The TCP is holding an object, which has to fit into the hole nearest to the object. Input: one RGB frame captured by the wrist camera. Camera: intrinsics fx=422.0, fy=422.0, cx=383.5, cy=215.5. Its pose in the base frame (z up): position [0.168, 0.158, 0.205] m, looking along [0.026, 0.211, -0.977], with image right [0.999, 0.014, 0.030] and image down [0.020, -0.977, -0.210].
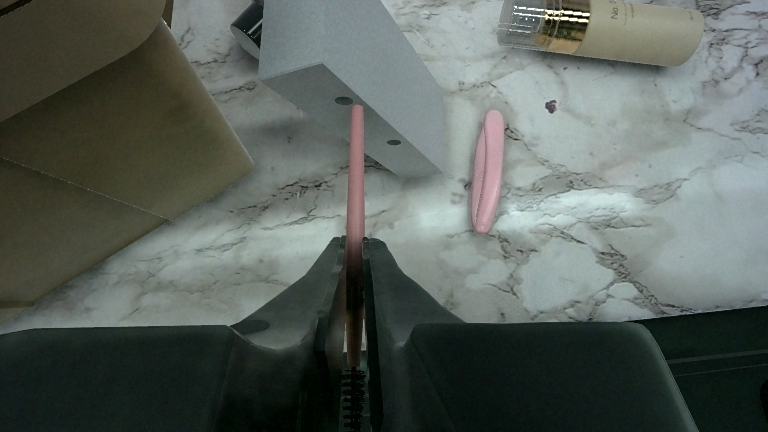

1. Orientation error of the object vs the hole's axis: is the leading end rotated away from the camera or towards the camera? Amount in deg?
away, 1°
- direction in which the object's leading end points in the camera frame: [0.00, -0.97, 0.22]
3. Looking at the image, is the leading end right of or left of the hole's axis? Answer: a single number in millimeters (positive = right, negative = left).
5.2
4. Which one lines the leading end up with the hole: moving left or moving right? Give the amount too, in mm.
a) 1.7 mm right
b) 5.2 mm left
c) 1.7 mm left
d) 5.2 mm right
b
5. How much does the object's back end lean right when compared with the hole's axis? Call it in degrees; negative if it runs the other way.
1
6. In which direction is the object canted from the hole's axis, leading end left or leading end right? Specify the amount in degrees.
left, 1°
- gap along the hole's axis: 3.0 mm
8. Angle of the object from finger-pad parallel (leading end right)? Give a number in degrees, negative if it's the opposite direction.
1
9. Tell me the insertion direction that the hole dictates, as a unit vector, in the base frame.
[0.00, 1.00, 0.00]
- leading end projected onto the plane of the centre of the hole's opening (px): (357, 99)
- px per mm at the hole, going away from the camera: 1.2
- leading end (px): (357, 106)
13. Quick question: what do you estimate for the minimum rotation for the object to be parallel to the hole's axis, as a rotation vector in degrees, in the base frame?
[1, 0, -1]
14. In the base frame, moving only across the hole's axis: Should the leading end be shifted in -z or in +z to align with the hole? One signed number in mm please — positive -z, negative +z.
1.7
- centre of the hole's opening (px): (344, 101)
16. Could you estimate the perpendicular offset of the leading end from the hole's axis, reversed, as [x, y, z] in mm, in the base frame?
[-5.3, 0.0, -1.7]
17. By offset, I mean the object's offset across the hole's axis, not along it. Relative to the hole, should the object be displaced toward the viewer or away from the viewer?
Away from the viewer
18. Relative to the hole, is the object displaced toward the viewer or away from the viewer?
Toward the viewer
